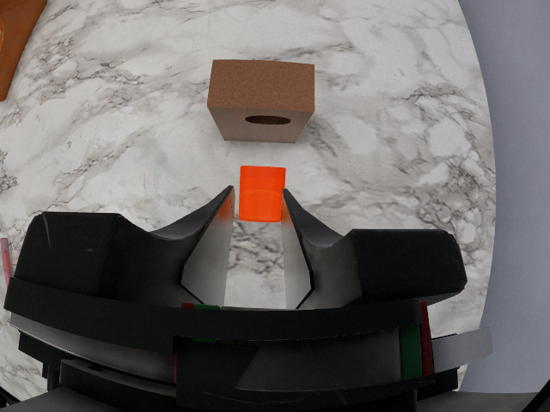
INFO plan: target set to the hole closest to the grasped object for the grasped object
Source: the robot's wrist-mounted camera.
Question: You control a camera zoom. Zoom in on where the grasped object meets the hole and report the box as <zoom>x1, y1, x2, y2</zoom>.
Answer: <zoom>190, 90, 380, 280</zoom>
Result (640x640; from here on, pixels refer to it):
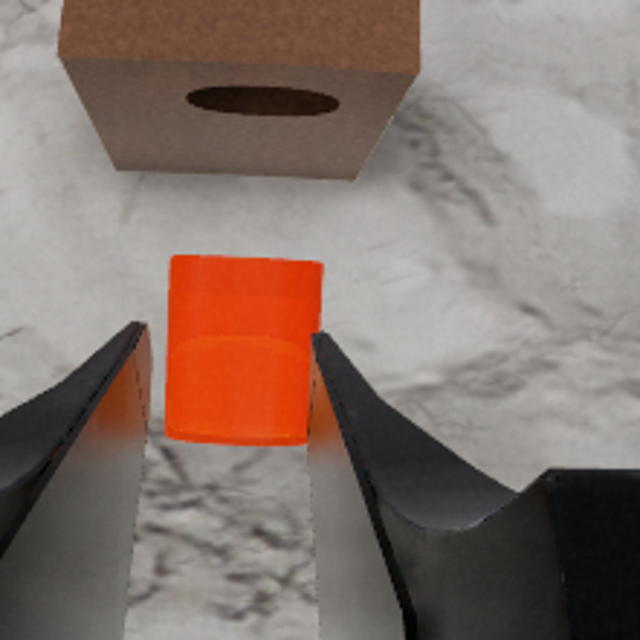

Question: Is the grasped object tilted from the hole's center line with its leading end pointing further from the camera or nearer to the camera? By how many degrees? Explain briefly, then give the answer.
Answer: If it were straight, the grasped object would be seen about 81° from end-on
It's seen about 88° from end-on
Its rear end leans 88 - 81 = 7° further from the camera, so its leading end points nearer to the camera
=> Nearer, 7 degrees

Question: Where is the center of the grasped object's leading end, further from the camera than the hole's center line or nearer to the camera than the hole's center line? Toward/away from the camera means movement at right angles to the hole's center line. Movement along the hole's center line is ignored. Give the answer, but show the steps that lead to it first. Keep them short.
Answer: Leading end at (246, 258), hole at (263, 101)
Gap along the axis ≈ 29.8 mm
Pushed straight in, it lands at (254, 93)
Its miss has a component of 8.3 px nearer to the camera
Scale that way ≈ 1.85 px/mm
Offset = 8.3 / 1.85 = 4.5 mm
=> Nearer
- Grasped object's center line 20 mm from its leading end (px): (241, 376)
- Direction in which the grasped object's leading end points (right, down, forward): [0.05, -0.99, -0.11]
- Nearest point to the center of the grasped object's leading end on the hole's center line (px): (255, 263)
